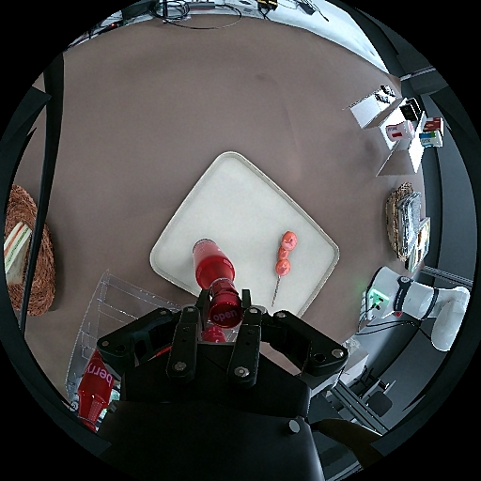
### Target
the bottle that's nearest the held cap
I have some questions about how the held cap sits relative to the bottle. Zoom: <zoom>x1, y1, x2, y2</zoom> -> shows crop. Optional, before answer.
<zoom>180, 260, 280, 360</zoom>
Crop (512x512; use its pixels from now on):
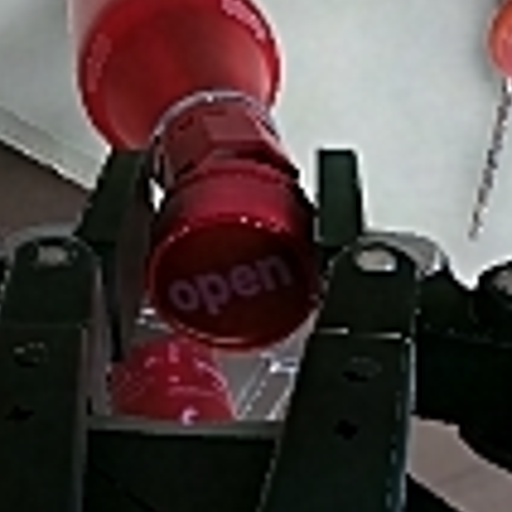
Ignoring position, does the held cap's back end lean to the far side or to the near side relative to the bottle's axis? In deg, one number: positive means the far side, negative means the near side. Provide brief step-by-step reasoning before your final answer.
Leading end at [236, 234]
10 mm back along its center line: [233, 263]
If it were straight, that would be at [249, 263]
The difference has a component of 5.2 px to the near side
At about 4.95 px/mm, that's 5.2 / 4.95 = 1.1 mm
Its back end leans asin(1.1 / 10) = 6° that way, so its leading end points to the far side
So: -6
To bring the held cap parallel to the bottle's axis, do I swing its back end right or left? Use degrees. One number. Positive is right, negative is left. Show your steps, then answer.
Leading end at [236, 234]
10 mm back along its center line: [233, 263]
If it were straight, that would be at [249, 263]
The difference has a component of 14.7 px left
At about 6.06 px/mm, that's 14.7 / 6.06 = 2.4 mm
Its back end leans asin(2.4 / 10) = 14° that way, so its leading end points right
So: 14
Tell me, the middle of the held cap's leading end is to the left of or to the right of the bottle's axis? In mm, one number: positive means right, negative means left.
-2.6
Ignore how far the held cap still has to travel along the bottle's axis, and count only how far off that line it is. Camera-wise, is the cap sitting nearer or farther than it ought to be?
farther
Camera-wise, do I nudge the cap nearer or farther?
nearer
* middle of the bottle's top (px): [236, 197]
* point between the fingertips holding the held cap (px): [239, 205]
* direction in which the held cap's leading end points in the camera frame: [-0.02, -0.16, 0.99]
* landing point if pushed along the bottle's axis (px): [231, 222]
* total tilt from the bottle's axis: 15 deg
